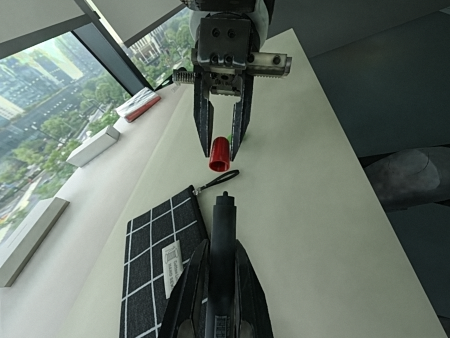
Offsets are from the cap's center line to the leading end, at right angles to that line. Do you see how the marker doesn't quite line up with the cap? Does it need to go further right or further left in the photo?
It needs to go further left.

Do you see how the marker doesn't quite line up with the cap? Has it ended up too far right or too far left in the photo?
It's ended up too far right.

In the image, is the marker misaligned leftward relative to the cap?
No

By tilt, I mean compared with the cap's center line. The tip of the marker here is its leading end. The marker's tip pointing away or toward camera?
toward

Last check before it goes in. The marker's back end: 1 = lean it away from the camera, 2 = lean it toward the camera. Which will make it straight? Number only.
2

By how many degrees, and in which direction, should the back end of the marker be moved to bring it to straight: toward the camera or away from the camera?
15°, toward the camera
